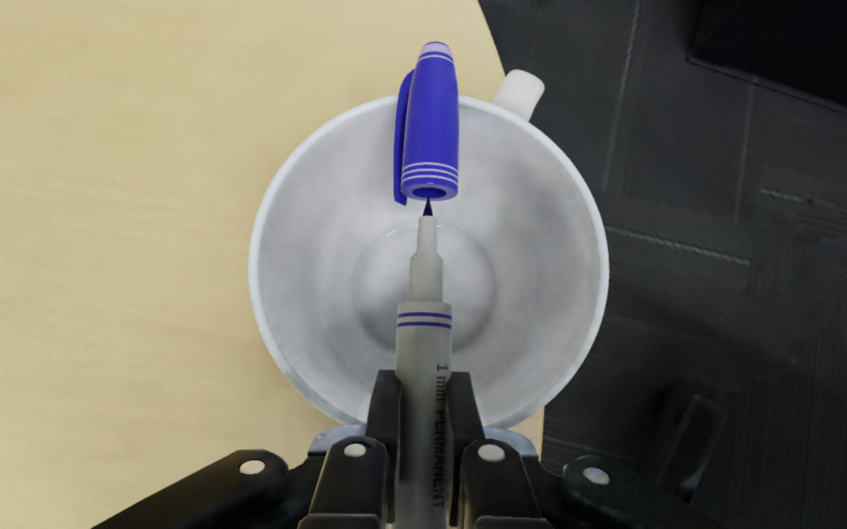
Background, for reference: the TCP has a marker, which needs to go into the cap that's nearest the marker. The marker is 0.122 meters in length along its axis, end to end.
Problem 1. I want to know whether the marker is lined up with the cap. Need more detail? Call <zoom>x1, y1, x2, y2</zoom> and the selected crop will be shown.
<zoom>370, 160, 510, 300</zoom>
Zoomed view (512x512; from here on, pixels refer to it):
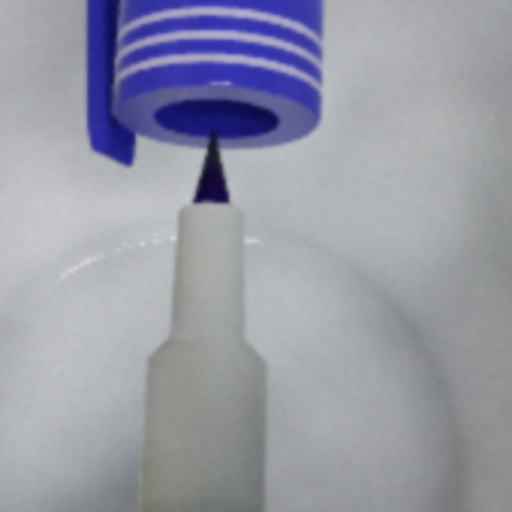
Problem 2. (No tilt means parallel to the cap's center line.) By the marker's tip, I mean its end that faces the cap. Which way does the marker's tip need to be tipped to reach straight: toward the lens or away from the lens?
Toward the lens, by 5°.
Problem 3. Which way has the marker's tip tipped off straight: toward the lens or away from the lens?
Away from the lens, by 5°.
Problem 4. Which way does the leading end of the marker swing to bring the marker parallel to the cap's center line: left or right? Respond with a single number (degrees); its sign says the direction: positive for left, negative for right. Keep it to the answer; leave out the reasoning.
-1
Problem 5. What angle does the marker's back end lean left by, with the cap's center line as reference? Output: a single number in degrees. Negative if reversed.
-1
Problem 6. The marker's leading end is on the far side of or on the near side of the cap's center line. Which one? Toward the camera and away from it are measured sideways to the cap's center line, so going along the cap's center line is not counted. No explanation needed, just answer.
near side
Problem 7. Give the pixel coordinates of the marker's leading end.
(213, 125)
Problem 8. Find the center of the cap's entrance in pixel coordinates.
(216, 119)
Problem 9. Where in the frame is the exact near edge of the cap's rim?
(217, 98)
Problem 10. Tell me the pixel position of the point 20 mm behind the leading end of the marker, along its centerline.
(207, 352)
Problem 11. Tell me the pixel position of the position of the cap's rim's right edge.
(279, 122)
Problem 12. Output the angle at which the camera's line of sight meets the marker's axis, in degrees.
67
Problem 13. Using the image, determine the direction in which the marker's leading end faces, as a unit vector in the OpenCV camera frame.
[0.03, -0.97, 0.25]
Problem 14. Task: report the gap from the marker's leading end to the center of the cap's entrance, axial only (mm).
2
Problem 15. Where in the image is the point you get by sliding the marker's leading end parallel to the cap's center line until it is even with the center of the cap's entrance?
(214, 108)
